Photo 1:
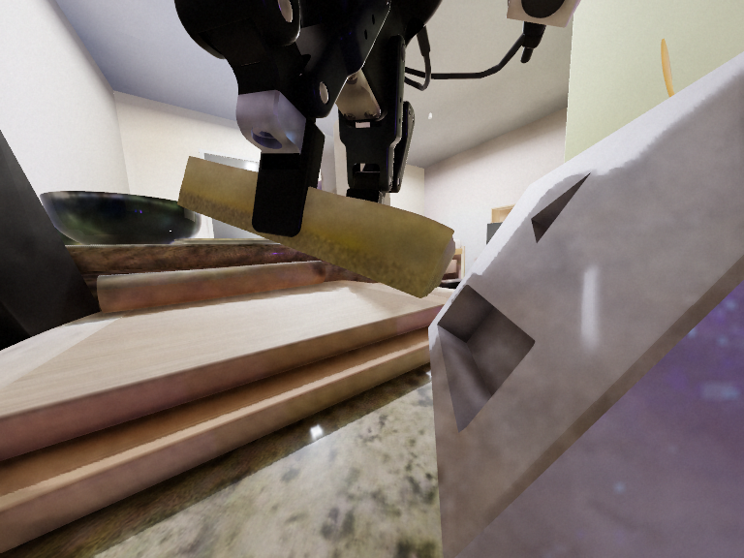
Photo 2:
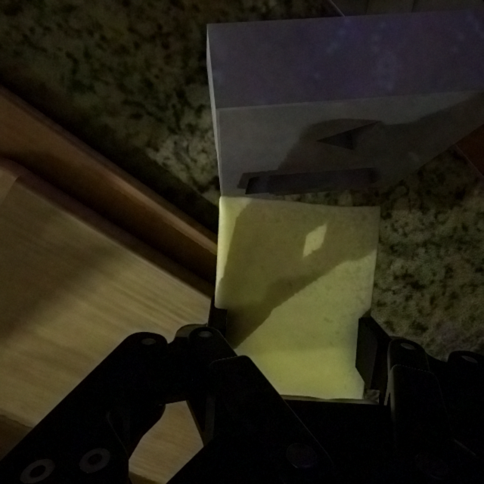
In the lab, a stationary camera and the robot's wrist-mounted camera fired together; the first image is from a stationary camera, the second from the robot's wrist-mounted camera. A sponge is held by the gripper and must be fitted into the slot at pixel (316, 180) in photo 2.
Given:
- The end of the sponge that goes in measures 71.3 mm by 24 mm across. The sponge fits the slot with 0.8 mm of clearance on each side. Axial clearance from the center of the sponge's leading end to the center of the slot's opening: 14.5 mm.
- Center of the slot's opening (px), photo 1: [463, 327]
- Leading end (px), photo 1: [446, 267]
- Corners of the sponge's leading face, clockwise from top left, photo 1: [458, 222], [456, 249], [441, 288], [427, 304]
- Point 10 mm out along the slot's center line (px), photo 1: [438, 311]
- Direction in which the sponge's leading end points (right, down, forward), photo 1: [0.88, 0.34, -0.32]
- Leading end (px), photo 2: [296, 201]
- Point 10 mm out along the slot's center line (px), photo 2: [319, 199]
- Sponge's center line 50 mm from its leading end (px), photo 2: [288, 309]
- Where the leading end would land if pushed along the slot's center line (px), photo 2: [292, 172]
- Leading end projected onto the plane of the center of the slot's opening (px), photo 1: [478, 286]

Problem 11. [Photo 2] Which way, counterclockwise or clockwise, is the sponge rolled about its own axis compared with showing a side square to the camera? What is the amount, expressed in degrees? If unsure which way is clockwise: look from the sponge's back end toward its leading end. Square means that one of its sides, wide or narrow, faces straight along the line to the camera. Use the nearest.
Clockwise, 10.4°

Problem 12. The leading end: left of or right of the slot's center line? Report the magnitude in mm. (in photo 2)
Left, 10.9 mm

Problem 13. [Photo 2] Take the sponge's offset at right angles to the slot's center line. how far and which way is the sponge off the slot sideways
10.9 mm left

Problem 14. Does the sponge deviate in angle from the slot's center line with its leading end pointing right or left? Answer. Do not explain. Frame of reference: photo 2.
Right

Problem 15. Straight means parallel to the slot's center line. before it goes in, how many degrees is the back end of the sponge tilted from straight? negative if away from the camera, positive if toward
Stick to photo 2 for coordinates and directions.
-10.3°

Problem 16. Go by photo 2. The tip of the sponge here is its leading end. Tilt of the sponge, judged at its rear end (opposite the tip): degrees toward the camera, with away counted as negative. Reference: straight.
-10.3°

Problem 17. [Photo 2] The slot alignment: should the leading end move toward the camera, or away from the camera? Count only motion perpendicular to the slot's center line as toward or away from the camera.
Away

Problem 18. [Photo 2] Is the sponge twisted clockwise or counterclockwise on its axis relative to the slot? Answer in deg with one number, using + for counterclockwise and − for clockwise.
1.6

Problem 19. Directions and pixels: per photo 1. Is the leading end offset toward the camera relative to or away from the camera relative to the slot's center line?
Away
